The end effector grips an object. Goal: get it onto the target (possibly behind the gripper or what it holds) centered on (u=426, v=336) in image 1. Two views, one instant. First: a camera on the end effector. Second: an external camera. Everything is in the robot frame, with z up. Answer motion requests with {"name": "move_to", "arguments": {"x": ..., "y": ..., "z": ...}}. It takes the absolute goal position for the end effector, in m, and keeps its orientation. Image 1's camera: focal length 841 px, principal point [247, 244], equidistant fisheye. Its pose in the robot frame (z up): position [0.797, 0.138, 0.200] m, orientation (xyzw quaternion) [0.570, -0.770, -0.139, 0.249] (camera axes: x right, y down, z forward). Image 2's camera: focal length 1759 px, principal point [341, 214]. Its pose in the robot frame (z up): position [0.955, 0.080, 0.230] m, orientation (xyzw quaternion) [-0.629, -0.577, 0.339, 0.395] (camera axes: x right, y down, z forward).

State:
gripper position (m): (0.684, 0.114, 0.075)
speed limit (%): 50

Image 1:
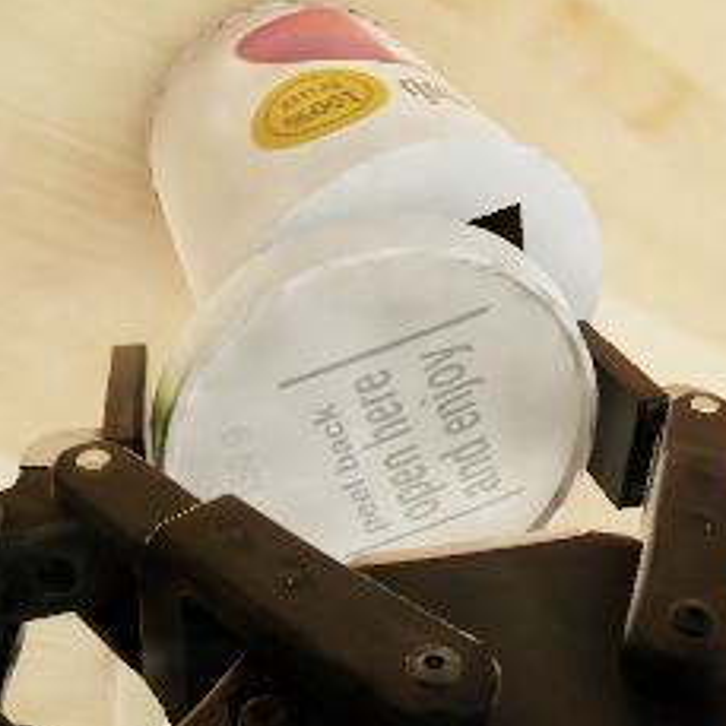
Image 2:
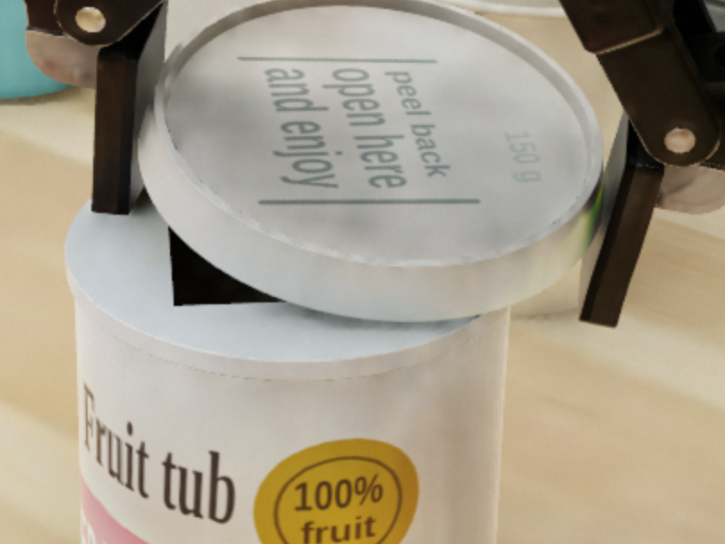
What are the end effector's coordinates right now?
(0.684, 0.114, 0.075)

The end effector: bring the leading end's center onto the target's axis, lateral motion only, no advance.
{"name": "move_to", "arguments": {"x": 0.693, "y": 0.100, "z": 0.075}}
